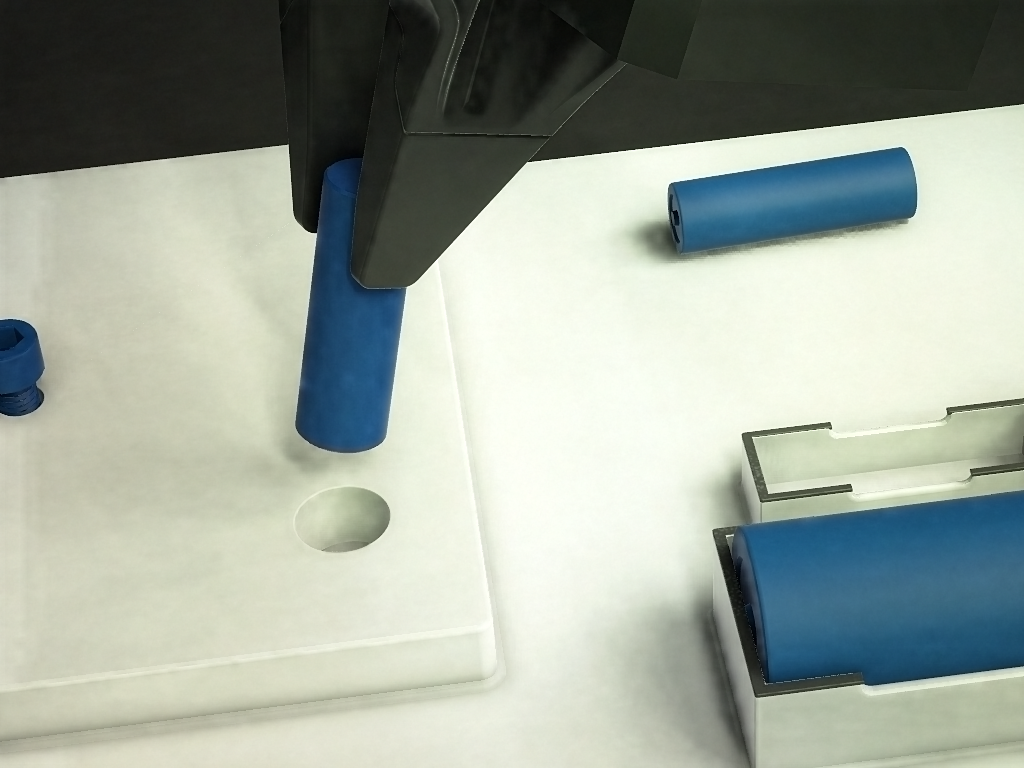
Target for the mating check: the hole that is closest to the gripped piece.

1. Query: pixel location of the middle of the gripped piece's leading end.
[340, 430]
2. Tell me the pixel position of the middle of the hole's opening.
[342, 518]
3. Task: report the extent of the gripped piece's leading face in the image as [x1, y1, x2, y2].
[294, 406, 386, 454]
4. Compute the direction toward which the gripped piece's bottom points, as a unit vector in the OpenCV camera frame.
[-0.14, 0.86, 0.49]
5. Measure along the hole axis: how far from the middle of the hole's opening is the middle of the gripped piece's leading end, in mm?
13.7 mm
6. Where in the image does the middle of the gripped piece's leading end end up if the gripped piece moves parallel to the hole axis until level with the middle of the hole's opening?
[348, 487]
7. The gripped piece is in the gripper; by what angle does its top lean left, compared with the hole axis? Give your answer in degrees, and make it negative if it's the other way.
-13
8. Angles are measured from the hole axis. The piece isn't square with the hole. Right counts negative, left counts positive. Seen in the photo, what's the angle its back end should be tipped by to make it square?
13°
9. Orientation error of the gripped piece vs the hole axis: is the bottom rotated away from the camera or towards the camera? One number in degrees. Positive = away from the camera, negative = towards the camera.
-9
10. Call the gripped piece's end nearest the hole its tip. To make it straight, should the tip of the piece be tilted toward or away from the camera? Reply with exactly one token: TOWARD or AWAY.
AWAY
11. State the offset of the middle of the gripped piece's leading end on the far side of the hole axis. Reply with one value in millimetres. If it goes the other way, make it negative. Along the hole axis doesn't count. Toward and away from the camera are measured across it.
7.7
